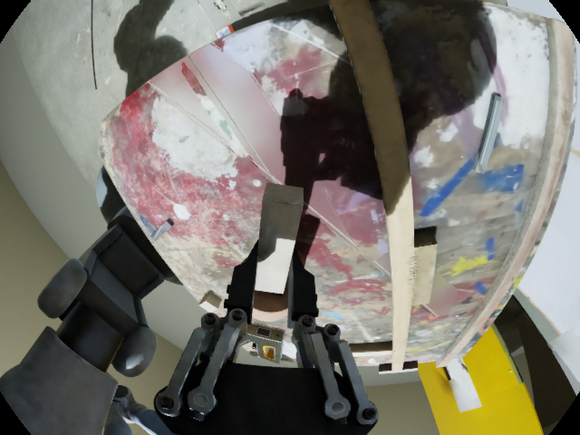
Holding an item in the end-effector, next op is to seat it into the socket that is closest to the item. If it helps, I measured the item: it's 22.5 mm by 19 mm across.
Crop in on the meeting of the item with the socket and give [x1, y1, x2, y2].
[220, 160, 360, 300]
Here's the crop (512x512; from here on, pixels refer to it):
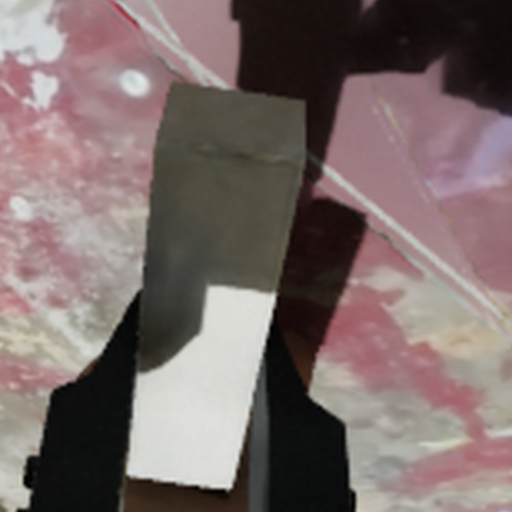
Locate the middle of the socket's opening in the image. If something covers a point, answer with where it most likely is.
(183, 437)
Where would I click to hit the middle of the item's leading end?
(183, 448)
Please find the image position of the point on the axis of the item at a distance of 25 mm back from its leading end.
(194, 373)
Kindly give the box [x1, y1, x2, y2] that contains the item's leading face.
[126, 409, 236, 490]
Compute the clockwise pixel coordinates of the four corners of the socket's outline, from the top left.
(141, 376), (253, 408), (228, 500), (110, 465)
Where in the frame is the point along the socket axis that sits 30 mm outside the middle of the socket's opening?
(192, 380)
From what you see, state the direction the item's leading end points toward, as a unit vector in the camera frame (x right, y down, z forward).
[-0.15, 0.79, 0.59]
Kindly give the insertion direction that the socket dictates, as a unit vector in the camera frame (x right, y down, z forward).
[-0.13, 0.60, 0.79]
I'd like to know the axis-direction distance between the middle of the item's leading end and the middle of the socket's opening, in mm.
4.1
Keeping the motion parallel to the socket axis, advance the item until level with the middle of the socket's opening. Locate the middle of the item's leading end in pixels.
(182, 455)
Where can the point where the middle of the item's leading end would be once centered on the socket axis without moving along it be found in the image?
(184, 430)
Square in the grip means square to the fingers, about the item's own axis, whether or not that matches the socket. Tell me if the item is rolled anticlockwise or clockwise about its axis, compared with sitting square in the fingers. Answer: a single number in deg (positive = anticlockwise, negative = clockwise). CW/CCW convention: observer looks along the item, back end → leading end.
-3
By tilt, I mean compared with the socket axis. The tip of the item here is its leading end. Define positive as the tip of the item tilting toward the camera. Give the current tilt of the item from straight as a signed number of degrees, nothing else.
16
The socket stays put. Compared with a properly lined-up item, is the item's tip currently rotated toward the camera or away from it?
The tip is rotated 16° toward the camera.
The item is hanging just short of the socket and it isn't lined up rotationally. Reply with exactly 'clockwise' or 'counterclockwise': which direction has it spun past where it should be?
counterclockwise
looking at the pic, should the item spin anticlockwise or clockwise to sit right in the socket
clockwise
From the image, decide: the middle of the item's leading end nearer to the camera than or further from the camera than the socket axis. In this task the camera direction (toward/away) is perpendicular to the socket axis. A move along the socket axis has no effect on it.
nearer
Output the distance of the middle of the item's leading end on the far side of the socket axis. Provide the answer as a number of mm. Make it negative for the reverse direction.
-4.5
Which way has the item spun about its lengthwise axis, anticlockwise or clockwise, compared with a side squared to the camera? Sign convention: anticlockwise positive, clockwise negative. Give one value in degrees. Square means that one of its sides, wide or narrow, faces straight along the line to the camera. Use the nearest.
1
